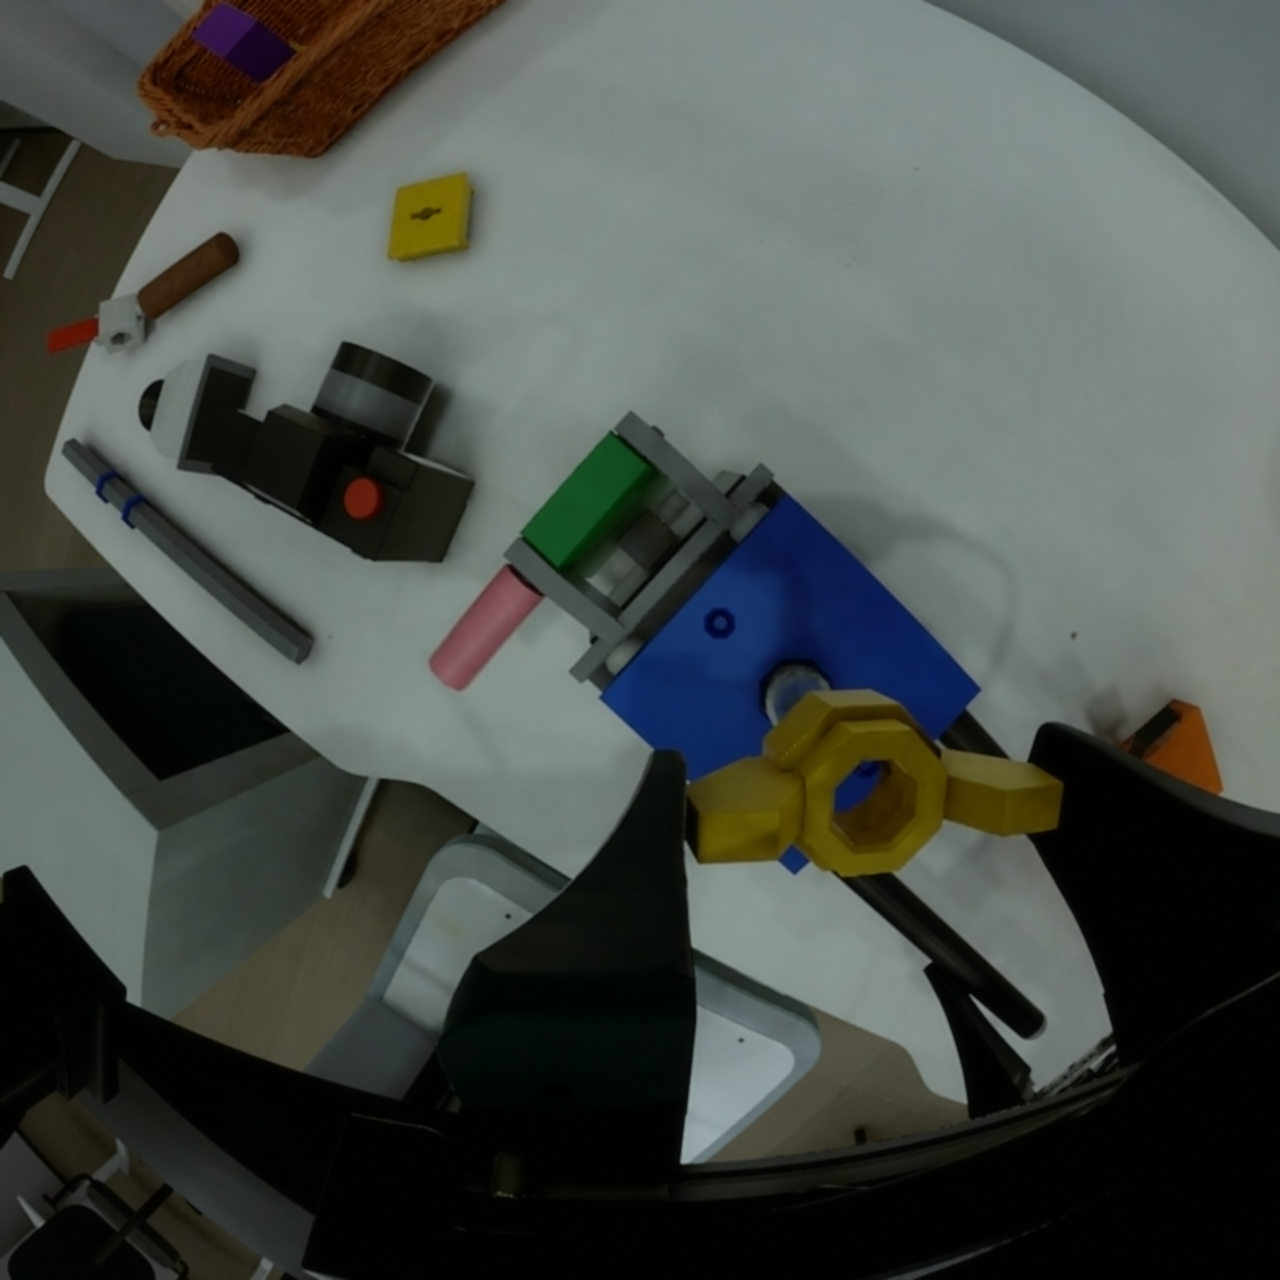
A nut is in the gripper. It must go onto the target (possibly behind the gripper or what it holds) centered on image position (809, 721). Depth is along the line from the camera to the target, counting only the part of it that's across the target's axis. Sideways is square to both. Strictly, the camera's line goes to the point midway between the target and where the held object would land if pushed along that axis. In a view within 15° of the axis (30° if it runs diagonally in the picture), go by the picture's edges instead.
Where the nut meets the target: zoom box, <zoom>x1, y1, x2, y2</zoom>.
<zoom>740, 630, 950, 840</zoom>
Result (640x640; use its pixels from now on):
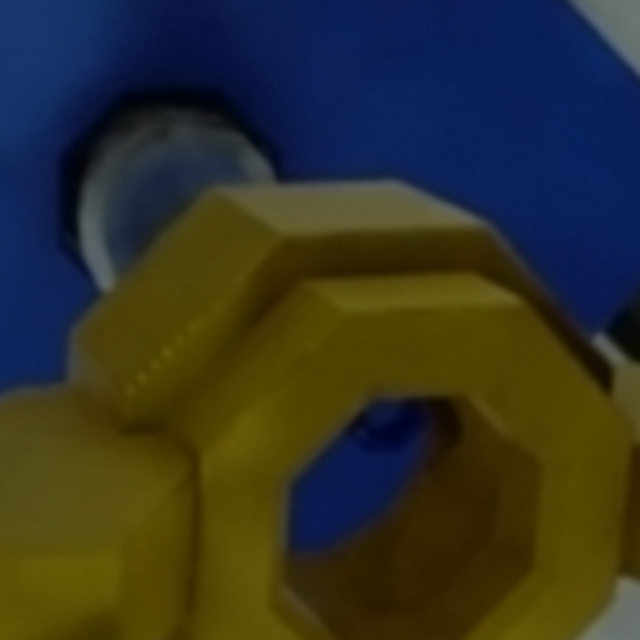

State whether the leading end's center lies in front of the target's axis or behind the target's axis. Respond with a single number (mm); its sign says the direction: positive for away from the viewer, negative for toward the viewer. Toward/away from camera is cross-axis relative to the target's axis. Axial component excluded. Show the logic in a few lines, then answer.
Leading end at (293, 413), target at (211, 280)
Gap along the axis ≈ 25.6 mm
Pushed straight on, it lands at (246, 324)
Its miss has a component of 55.9 px away from the viewer
Scale that way ≈ 11.2 px/mm
Offset = 55.9 / 11.2 = 5.0 mm
=> 5.0

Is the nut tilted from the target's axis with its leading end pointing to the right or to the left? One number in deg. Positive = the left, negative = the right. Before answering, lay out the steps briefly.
Leading end at (293, 413)
30 mm back along its center line: (439, 551)
If it were straight, that would be at (370, 566)
The difference has a component of 68.2 px to the right
At about 17.16 px/mm, that's 68.2 / 17.16 = 4.0 mm
Its back end leans asin(4.0 / 30) = 8° that way, so its leading end points to the left
=> 8
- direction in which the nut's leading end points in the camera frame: [0.00, -0.08, 1.00]
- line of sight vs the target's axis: 15°
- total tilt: 8°
